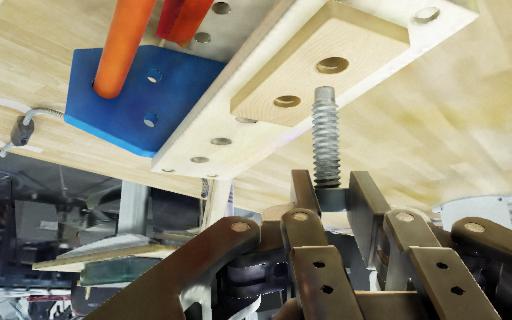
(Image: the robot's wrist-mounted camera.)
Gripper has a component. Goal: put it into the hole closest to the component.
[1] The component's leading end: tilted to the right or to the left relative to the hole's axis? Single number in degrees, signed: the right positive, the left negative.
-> 3
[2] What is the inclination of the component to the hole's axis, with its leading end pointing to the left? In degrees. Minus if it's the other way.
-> -3
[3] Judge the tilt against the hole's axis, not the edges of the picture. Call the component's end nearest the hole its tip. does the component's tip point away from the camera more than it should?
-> no
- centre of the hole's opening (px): (332, 66)
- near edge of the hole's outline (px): (332, 57)
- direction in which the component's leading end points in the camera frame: [-0.02, -1.00, 0.08]
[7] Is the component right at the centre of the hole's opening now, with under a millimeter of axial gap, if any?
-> no
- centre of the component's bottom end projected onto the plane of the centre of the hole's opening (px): (322, 66)
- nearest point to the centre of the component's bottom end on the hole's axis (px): (334, 87)
